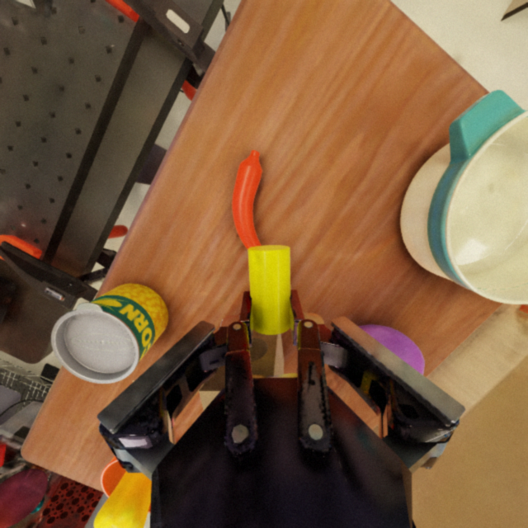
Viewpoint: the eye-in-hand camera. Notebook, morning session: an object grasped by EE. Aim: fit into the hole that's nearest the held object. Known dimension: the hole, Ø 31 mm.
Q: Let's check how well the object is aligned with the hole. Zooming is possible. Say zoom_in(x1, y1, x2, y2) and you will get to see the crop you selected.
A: zoom_in(150, 220, 350, 420)
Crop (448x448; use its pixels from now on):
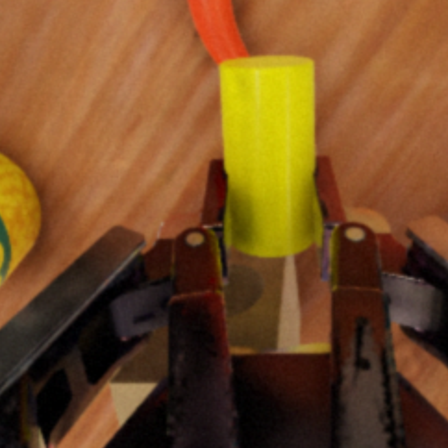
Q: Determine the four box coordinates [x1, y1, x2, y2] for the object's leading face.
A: [228, 216, 316, 258]
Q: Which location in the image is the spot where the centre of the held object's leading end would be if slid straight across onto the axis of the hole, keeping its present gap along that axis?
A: (213, 235)
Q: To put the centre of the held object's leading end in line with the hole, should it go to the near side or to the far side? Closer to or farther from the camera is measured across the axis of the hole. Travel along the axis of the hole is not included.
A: Far side
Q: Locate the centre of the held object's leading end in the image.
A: (272, 235)
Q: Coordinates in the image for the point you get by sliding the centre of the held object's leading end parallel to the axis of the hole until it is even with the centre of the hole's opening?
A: (279, 290)
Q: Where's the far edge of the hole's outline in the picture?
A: (220, 264)
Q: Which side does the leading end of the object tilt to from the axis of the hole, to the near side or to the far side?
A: Near side
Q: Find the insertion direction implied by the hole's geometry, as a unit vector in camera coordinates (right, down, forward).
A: [0.12, 0.96, 0.26]
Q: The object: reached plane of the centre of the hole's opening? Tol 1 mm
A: No
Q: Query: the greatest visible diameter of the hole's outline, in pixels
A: 87
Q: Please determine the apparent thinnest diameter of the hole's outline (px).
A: 53
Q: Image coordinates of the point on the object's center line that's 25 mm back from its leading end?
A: (269, 165)
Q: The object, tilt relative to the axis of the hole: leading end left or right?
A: Left
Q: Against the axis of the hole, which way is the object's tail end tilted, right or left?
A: Right
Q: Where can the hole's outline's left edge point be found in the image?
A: (178, 296)
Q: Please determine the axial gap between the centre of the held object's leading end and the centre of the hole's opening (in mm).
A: 22
